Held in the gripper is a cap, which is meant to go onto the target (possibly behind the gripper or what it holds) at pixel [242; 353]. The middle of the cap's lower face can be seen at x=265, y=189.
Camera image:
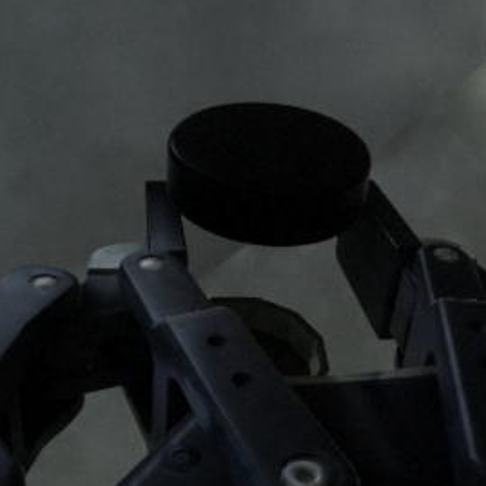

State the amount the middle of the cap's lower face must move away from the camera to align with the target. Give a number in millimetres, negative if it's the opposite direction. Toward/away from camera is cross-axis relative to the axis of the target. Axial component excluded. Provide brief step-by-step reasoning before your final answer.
Lower end at x=265, y=189, target at x=242, y=353
Gap along the axis ≈ 27.3 mm
Pushed straight on, it lands at x=255, y=283
Its miss has a component of 70.5 px away from the camera
Scale that way ≈ 2.83 px/mm
Offset = 70.5 / 2.83 = 24.9 mm
Answer: -24.9
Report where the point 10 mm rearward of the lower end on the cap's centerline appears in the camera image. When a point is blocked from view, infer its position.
x=270, y=150
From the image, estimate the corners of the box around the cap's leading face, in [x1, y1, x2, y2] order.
[166, 143, 364, 247]
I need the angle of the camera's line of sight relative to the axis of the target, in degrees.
46
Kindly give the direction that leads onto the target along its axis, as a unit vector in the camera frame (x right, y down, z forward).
[0.03, 0.86, 0.51]
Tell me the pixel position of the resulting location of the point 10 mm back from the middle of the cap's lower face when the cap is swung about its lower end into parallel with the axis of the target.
x=269, y=150
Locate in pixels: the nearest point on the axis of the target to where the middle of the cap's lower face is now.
x=254, y=254
